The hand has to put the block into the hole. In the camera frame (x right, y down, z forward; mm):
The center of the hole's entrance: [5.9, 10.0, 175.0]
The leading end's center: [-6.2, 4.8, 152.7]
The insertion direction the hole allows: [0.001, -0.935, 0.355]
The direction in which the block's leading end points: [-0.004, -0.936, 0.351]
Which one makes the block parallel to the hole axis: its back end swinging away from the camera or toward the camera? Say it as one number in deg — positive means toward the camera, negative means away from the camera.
0.3
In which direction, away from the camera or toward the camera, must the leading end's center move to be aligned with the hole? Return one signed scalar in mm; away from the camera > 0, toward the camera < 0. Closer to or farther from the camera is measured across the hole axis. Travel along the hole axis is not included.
22.7
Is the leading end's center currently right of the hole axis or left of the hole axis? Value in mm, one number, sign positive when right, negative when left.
-12.1
